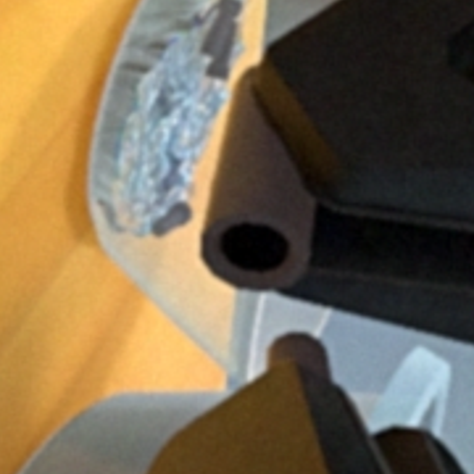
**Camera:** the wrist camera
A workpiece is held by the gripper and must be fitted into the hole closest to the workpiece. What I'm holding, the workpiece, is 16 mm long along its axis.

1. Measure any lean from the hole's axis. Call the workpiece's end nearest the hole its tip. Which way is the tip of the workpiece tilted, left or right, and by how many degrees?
Left, 7 degrees

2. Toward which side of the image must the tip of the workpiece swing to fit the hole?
Right

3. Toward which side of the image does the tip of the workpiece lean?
Left

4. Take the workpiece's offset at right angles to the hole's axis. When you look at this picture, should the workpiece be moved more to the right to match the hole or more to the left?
left

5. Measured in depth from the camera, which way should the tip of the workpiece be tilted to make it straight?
Toward the camera

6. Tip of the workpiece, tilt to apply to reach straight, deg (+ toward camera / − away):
11°

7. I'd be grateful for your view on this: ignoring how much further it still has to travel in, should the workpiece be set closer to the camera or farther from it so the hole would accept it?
closer
